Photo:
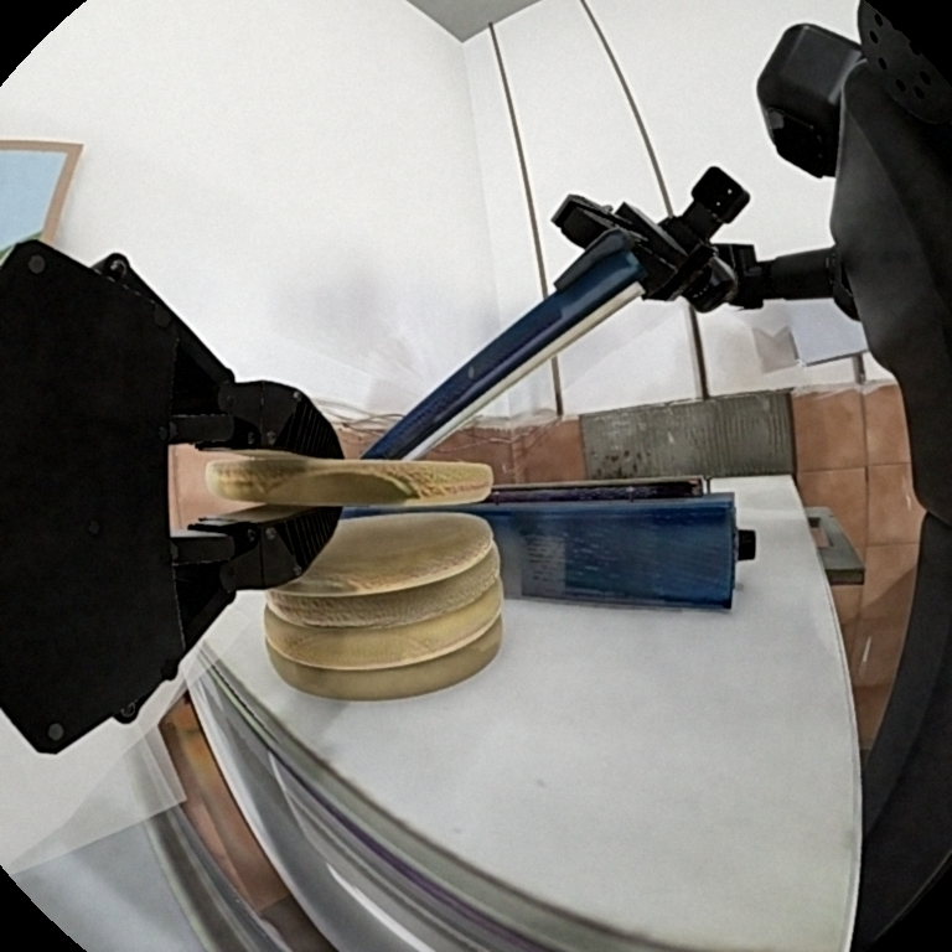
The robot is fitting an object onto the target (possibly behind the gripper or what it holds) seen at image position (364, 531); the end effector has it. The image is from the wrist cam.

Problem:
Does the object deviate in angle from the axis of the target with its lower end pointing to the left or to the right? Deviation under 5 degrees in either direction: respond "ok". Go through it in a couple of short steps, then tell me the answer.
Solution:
Lower end at (345, 494)
10 mm back along its center line: (345, 475)
If it were straight, that would be at (343, 475)
The difference has a component of 2.3 px to the right
At about 1.87 px/mm, that's 2.3 / 1.87 = 1.2 mm
Its upper end leans asin(1.2 / 10) = 7° that way, so its lower end points to the left
Answer: Left
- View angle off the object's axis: 87 degrees
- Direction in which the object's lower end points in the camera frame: [-0.02, 1.00, 0.01]
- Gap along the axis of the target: 24.6 mm
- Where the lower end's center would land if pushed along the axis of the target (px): (351, 540)
